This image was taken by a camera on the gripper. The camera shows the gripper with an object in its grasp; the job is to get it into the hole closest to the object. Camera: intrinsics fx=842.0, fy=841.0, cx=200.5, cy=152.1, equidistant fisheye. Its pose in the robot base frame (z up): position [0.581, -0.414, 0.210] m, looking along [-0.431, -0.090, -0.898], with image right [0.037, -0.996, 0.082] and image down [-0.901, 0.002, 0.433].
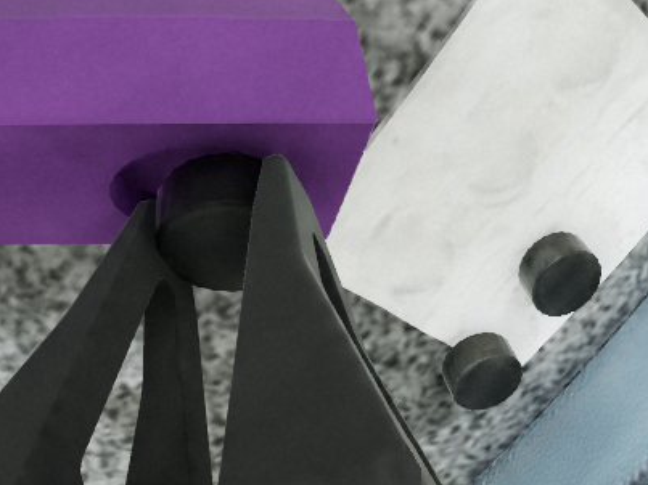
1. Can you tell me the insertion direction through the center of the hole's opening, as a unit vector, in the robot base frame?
[0.50, 0.01, -0.87]
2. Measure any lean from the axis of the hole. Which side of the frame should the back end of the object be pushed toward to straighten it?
Right
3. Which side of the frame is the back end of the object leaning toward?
Left
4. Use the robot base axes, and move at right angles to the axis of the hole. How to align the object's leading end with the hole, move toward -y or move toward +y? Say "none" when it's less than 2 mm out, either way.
+y
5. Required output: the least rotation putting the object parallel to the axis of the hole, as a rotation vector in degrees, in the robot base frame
[6, -12, 3]
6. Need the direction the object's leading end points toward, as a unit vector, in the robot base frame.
[0.31, -0.10, -0.94]
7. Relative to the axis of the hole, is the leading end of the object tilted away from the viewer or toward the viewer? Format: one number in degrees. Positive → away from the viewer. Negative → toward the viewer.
12
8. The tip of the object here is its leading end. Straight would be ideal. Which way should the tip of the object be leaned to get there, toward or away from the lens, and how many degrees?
Toward the lens, 12°
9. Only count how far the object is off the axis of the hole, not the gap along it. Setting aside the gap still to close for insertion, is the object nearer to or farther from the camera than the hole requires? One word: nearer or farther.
nearer
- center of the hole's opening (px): [190, 190]
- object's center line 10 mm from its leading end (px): [228, 239]
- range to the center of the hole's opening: 16.3 cm
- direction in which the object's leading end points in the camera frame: [0.04, -0.69, 0.72]
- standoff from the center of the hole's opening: 3.6 mm
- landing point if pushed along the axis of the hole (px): [227, 183]
